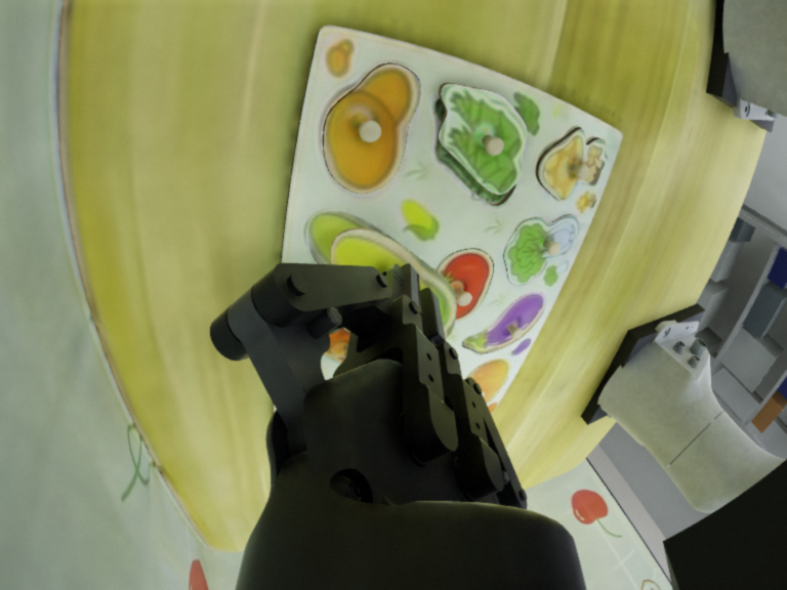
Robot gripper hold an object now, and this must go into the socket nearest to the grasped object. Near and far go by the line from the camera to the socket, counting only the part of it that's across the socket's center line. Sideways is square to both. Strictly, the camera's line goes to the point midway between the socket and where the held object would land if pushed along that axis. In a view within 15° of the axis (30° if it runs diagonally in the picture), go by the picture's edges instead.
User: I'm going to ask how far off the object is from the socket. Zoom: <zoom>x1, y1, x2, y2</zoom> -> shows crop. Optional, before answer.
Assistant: <zoom>230, 160, 460, 390</zoom>
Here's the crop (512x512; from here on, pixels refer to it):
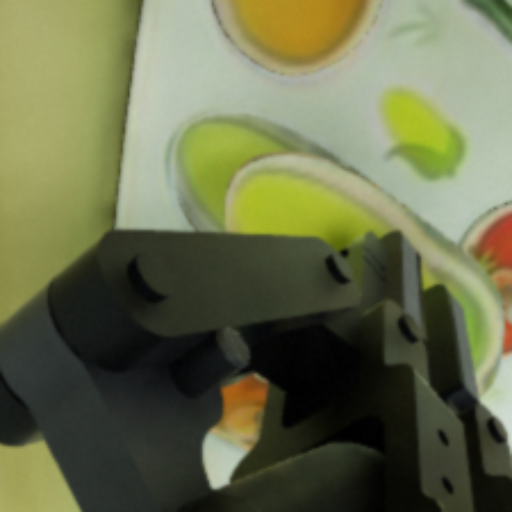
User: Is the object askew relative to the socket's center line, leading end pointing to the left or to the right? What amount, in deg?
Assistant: Right, 1.7°
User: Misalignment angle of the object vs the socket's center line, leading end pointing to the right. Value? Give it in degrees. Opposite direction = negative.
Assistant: +1.7
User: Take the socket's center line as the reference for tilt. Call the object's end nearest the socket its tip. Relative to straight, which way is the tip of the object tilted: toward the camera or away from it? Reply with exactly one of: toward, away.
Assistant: away
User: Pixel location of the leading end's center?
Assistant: (364,296)
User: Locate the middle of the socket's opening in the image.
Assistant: (295,232)
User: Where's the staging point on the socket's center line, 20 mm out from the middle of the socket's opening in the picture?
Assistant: (315,272)
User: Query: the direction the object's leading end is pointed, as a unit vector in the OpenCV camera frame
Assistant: [-0.19, -0.40, 0.90]
